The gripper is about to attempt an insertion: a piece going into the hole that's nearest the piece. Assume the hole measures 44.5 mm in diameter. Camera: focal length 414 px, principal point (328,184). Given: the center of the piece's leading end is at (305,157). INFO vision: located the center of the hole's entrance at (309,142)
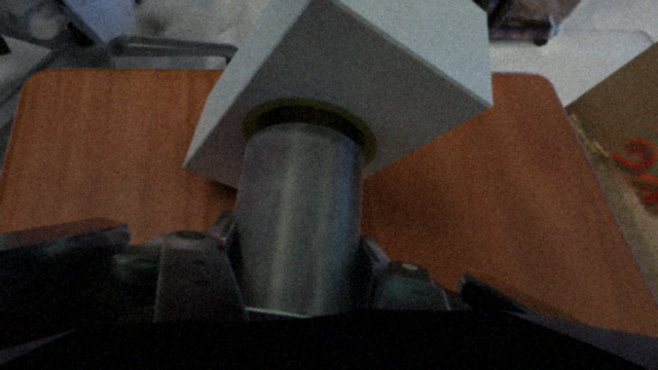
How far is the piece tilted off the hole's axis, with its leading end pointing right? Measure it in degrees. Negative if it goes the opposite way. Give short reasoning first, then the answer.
Leading end at (305,157)
50 mm back along its center line: (289,292)
If it were straight, that would be at (279,290)
The difference has a component of 9.6 px right
At about 3.16 px/mm, that's 9.6 / 3.16 = 3.0 mm
Its tail end leans asin(3.0 / 50) = 3° that way, so its leading end points left
Answer: -3
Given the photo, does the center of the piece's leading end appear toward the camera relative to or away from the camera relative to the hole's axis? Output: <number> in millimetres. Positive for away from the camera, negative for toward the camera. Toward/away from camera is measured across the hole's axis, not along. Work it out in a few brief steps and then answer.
Leading end at (305,157), hole at (309,142)
Gap along the axis ≈ 8.6 mm
Pushed straight in, it lands at (308,139)
Its miss has a component of 3.6 px toward the camera
Scale that way ≈ 1.45 px/mm
Offset = 3.6 / 1.45 = 2.5 mm
Answer: -2.5
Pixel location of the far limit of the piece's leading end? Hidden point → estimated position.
(300,184)
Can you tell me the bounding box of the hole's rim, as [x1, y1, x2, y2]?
[252, 105, 366, 172]
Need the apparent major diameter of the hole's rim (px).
116 px
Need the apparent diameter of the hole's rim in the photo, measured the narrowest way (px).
65 px
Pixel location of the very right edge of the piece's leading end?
(362,166)
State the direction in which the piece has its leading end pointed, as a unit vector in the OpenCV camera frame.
[0.08, -0.88, 0.47]
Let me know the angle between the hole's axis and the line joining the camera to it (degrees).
56 degrees
